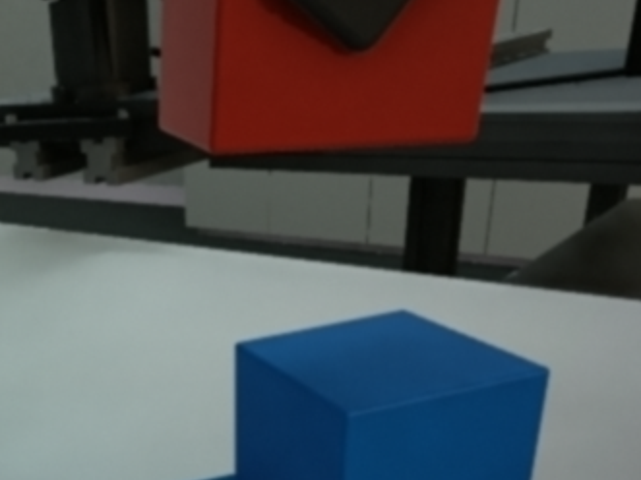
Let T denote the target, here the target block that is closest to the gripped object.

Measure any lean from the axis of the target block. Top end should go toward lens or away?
toward

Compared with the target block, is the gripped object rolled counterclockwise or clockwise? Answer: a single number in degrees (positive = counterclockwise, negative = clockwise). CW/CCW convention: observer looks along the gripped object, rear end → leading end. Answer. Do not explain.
-11

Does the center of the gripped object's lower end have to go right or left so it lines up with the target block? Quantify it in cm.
1.12 cm right

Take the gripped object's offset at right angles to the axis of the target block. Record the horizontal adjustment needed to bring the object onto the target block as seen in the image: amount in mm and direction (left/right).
11.2 mm right

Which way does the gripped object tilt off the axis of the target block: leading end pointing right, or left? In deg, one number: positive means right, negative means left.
-4

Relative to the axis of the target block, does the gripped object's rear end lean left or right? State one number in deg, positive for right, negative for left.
4

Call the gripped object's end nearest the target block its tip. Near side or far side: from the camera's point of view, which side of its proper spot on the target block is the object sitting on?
Near side

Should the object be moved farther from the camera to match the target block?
Yes
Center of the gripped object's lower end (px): (298, 134)
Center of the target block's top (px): (379, 352)
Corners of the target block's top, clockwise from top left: (231, 340), (404, 305), (555, 366), (345, 414)
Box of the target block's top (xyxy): [231, 305, 555, 414]
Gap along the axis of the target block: 3.02 cm
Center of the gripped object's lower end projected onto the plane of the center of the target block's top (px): (292, 365)
